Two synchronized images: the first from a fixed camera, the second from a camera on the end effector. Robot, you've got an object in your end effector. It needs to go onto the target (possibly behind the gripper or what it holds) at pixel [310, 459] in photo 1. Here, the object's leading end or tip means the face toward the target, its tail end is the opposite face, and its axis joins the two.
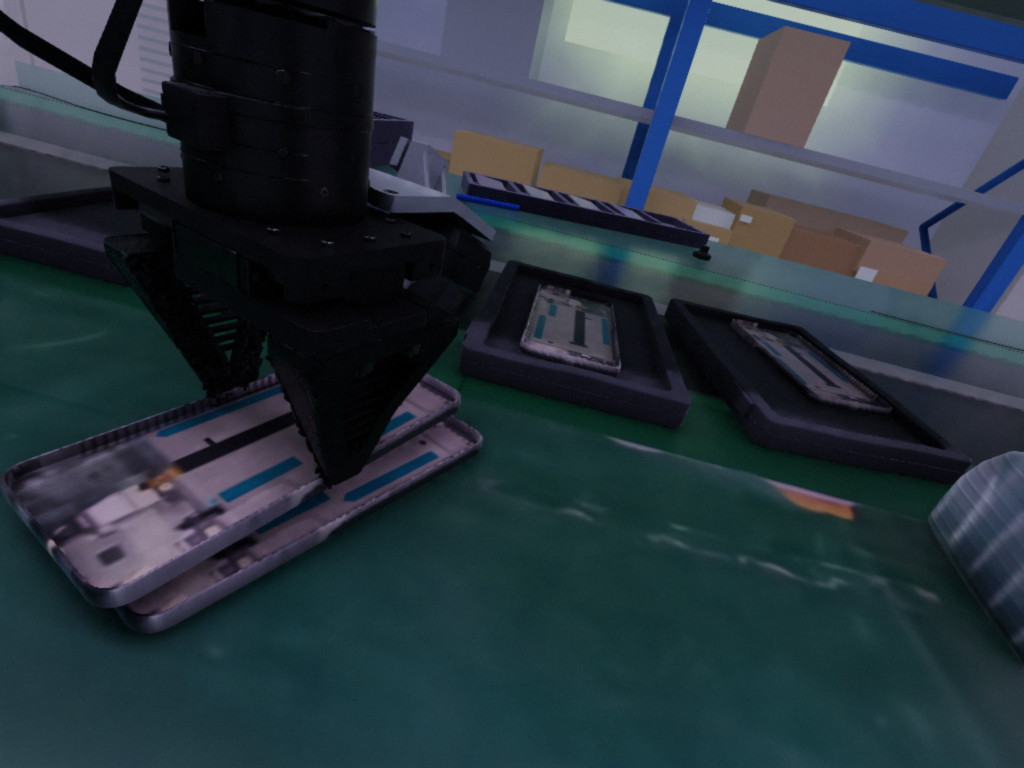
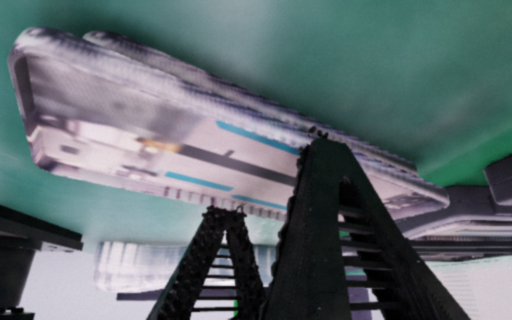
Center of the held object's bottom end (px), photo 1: [280, 440]
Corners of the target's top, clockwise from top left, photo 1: [39, 491], [394, 376], [490, 438], [136, 631]
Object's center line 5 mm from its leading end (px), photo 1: [280, 431]
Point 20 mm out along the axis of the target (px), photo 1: [312, 422]
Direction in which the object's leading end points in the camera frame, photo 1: [-0.18, 0.85, 0.50]
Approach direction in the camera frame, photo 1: [-0.22, 0.86, 0.46]
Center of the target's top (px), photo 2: [263, 167]
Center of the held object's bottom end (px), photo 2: [262, 172]
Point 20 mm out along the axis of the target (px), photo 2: [264, 206]
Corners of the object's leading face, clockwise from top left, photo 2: [15, 6], [453, 189], [333, 221], [42, 153]
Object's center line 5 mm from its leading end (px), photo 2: [262, 183]
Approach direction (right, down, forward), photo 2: [-0.01, -0.91, 0.42]
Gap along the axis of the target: 8 mm
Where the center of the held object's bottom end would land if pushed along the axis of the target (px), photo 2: [262, 156]
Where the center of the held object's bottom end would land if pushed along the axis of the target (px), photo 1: [280, 455]
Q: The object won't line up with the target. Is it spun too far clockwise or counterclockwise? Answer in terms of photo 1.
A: It's spun 3° too far counterclockwise.
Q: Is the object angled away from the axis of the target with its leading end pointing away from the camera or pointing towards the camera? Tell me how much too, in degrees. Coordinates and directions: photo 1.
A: Away, 2 degrees
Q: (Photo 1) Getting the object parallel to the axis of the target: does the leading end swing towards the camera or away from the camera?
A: Towards
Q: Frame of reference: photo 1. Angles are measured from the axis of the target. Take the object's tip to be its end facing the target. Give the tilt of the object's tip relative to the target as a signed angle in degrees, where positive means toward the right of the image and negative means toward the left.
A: +3°
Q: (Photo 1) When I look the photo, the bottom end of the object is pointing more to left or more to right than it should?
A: right
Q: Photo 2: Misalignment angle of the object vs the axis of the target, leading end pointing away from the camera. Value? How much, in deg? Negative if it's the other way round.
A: 2
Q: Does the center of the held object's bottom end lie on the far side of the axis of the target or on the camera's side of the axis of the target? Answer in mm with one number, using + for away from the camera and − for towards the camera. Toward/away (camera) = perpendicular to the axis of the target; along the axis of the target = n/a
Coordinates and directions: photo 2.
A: -13
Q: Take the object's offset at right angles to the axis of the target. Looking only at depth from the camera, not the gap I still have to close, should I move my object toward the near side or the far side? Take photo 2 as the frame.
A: Toward the far side.
